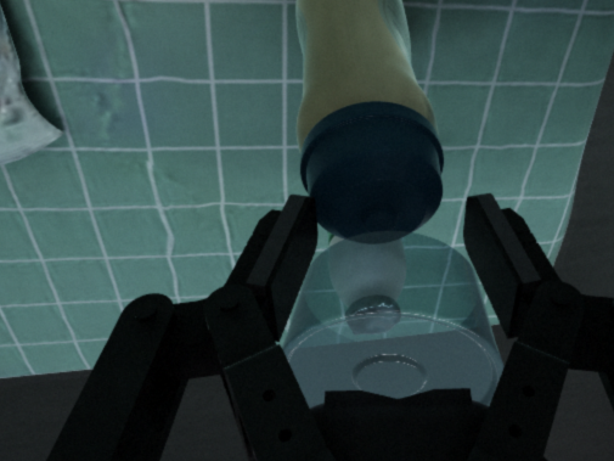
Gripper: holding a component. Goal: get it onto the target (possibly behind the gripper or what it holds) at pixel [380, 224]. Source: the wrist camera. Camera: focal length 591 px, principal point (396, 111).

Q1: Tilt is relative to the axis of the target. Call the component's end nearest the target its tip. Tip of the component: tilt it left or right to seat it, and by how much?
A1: Left by 7.5°
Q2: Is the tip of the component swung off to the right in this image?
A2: Yes.
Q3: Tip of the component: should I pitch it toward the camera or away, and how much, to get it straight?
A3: Toward, 5.2°
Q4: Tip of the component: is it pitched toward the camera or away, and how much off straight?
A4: Away, 5.2°
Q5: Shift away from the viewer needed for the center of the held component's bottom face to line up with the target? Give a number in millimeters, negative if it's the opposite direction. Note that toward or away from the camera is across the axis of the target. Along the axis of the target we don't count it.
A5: 0
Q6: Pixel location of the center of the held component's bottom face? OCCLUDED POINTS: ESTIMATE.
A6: (391, 292)
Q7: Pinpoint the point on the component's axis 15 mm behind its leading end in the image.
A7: (390, 341)
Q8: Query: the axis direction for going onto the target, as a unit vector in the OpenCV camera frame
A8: [-0.13, -0.62, 0.77]
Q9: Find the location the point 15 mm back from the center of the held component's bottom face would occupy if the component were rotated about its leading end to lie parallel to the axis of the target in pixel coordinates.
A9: (398, 343)
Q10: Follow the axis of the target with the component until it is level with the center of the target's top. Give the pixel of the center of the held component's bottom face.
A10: (380, 223)
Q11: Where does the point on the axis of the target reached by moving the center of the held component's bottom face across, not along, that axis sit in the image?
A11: (391, 293)
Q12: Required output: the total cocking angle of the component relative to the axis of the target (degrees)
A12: 9.2
